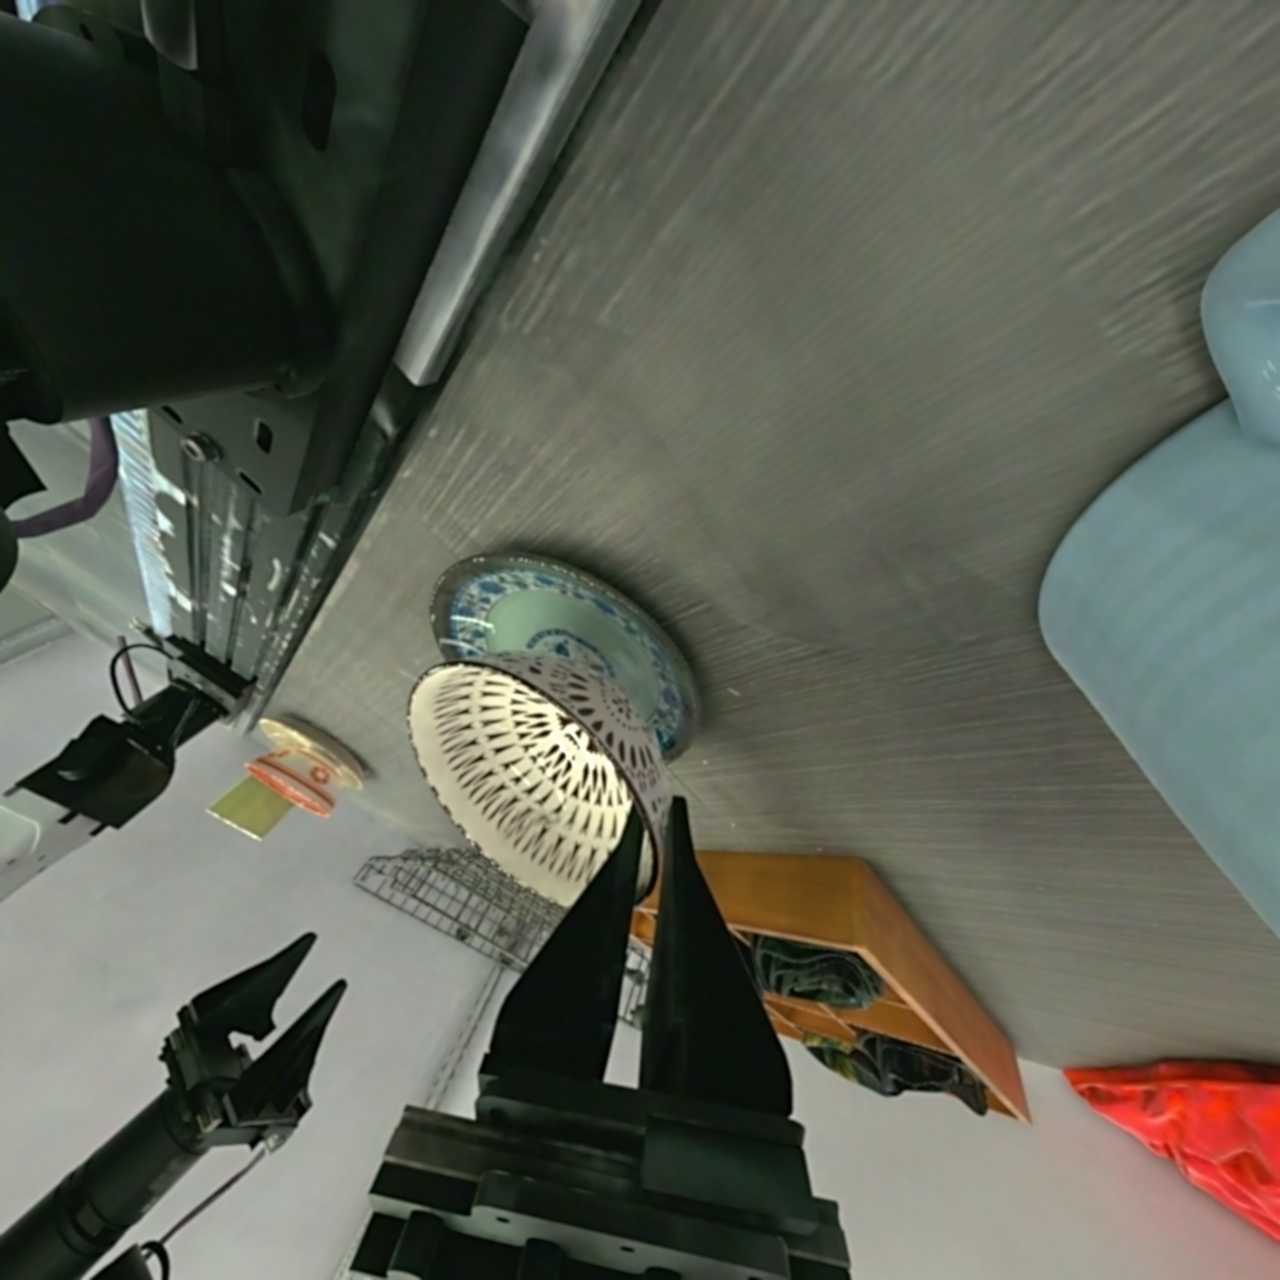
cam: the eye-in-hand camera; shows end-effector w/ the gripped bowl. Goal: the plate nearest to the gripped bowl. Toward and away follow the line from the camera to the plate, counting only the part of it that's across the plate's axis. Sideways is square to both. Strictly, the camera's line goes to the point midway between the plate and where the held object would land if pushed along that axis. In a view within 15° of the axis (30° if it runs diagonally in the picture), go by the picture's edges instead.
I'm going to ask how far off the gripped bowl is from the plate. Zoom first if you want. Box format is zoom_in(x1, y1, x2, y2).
zoom_in(280, 360, 980, 1060)
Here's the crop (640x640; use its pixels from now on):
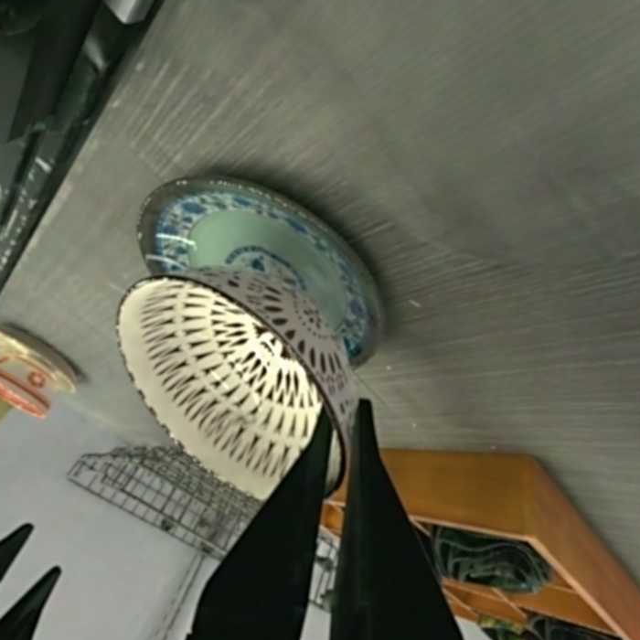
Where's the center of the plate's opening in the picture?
(253, 297)
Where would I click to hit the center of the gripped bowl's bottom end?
(294, 321)
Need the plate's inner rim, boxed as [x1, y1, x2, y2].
[141, 185, 375, 373]
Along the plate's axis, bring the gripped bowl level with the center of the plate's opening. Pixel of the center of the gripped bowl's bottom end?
(300, 311)
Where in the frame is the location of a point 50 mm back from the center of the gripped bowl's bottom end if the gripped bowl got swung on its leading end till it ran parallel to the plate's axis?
(248, 407)
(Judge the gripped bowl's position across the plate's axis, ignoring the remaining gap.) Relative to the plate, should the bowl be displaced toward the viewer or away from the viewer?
Away from the viewer
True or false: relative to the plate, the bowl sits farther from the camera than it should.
False
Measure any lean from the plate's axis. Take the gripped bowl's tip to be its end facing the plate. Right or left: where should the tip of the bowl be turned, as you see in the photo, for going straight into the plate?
left
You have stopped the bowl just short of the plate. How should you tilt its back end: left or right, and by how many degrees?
Right, 12°
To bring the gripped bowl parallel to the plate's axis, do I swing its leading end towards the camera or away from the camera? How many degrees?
Towards, 10°
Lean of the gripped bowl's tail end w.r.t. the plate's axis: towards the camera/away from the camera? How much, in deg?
Towards, 10°
